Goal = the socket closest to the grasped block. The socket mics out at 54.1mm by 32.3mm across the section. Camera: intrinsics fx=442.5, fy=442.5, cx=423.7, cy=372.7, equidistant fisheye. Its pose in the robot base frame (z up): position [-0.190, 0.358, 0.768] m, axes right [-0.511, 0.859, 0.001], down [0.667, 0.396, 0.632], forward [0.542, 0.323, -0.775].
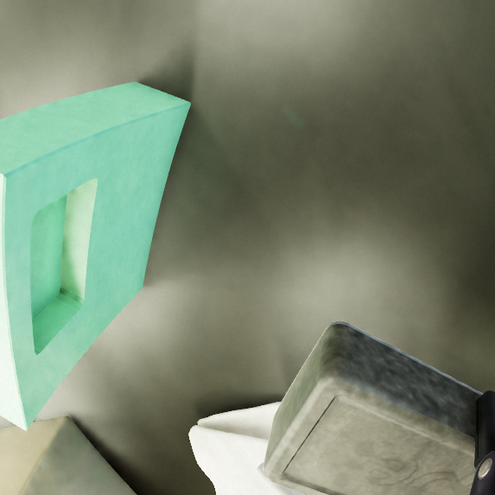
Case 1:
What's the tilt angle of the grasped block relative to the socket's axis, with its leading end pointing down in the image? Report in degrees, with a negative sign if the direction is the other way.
-1
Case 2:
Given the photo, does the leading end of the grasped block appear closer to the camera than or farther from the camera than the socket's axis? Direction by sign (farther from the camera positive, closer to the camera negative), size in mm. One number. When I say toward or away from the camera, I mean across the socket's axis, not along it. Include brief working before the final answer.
Leading end at (292, 396), socket at (61, 268)
Gap along the axis ≈ 88.3 mm
Pushed straight in, it lands at (55, 286)
Its miss has a component of 2.6 px farther from the camera
Scale that way ≈ 1.38 px/mm
Offset = 2.6 / 1.38 = 1.9 mm
Final answer: 1.9
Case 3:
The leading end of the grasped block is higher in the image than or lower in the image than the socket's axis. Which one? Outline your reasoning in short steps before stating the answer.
Leading end at (292, 396), socket at (61, 268)
Gap along the axis ≈ 88.3 mm
Pushed straight in, it lands at (55, 286)
Its miss has a component of 17.9 px down in the image
Scale that way ≈ 3.15 px/mm
Offset = 17.9 / 3.15 = 5.7 mm
Final answer: lower
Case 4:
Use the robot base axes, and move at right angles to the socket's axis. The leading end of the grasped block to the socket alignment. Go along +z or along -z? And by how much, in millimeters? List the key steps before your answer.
Move down in the image ≈ -5.7 mm, along [0.72, 0.00, 0.69]
Move farther from the camera ≈ -1.9 mm, along [0.69, 0.00, -0.72]
z: -5.7 × 0.69 + -1.9 × -0.72 = -2.6 mm
Final answer: 2.6 mm -z
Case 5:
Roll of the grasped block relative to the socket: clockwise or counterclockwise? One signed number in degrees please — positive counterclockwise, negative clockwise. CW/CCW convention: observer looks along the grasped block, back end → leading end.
-6
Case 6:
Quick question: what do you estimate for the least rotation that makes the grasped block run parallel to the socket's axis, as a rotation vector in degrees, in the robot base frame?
[3, 0, 4]
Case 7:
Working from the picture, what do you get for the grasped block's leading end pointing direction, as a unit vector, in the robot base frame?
[-0.08, -1.00, 0.05]
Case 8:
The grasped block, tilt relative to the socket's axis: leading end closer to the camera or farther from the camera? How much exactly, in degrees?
5° closer
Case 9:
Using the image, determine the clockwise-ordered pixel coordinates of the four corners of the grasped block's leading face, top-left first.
(331, 316), (322, 370), (257, 473), (271, 415)
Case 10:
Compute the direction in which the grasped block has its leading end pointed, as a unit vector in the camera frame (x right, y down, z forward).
[-0.82, -0.42, -0.40]
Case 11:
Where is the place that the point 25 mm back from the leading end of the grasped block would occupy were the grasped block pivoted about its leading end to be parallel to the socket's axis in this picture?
(363, 426)
